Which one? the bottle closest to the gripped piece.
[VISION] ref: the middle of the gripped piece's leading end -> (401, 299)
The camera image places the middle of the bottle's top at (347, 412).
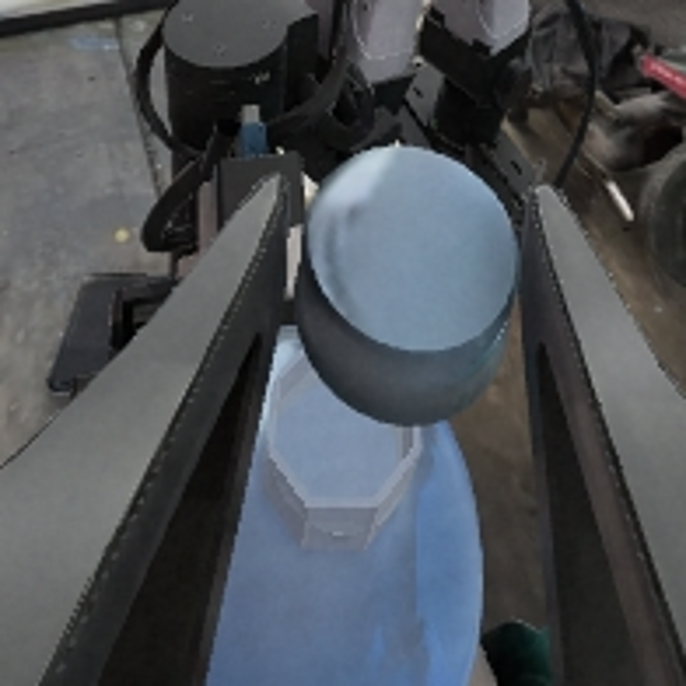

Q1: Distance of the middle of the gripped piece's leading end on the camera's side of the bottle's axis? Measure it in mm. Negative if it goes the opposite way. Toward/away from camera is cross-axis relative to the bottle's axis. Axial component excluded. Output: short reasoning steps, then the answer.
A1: Leading end at (401, 299), bottle at (347, 412)
Gap along the axis ≈ 29.7 mm
Pushed straight on, it lands at (374, 393)
Its miss has a component of 27.5 px farther from the camera
Scale that way ≈ 6.31 px/mm
Offset = 27.5 / 6.31 = 4.4 mm
=> -4.4

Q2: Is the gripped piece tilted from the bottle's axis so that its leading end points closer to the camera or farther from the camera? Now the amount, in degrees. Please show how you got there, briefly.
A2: Leading end at (401, 299)
20 mm back along its center line: (421, 236)
If it were straight, that would be at (424, 219)
The difference has a component of 15.8 px closer to the camera
At about 6.22 px/mm, that's 15.8 / 6.22 = 2.5 mm
Its rear end leans asin(2.5 / 20) = 7° that way, so its leading end points farther from the camera
=> 7° farther

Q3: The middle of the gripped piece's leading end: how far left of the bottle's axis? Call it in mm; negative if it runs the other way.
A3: -3.8

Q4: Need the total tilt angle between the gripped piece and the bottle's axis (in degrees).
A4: 7
